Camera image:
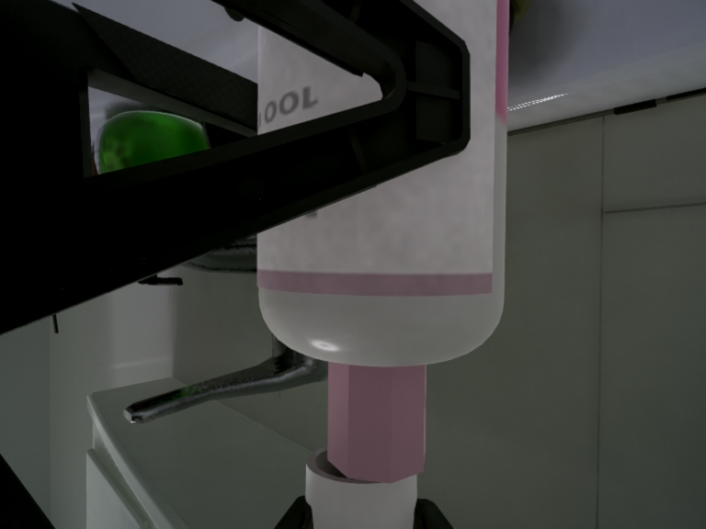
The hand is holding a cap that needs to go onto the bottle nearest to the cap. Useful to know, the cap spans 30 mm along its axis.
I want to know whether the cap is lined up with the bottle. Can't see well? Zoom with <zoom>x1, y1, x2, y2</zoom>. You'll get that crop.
<zoom>260, 299, 490, 529</zoom>
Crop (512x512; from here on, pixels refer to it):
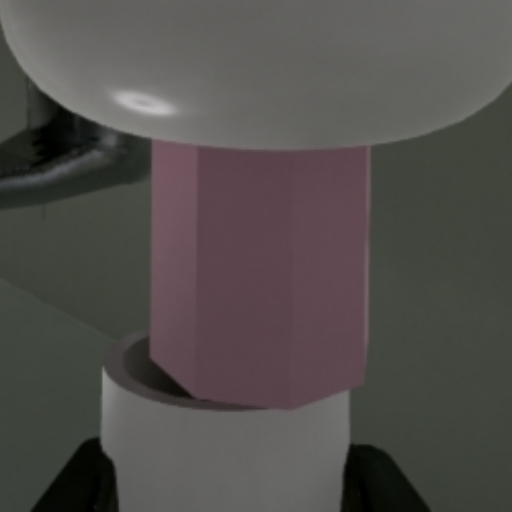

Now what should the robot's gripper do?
Swing the cap's rear end 7 deg away from the camera, pivoting on its leading end. Shift the cap 3 mm right and 12 mm toward the camera. Then push it straight on.

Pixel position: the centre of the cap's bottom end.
(225, 358)

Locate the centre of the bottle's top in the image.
(261, 350)

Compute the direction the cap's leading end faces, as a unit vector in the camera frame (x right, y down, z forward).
[0.01, -0.99, 0.11]

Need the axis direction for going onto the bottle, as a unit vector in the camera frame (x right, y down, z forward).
[0.01, -1.00, -0.02]

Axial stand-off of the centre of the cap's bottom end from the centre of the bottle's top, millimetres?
7 mm

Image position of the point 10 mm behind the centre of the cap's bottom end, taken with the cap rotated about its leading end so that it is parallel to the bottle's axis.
(224, 461)

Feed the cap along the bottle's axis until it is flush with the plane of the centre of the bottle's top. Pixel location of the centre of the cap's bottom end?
(225, 290)
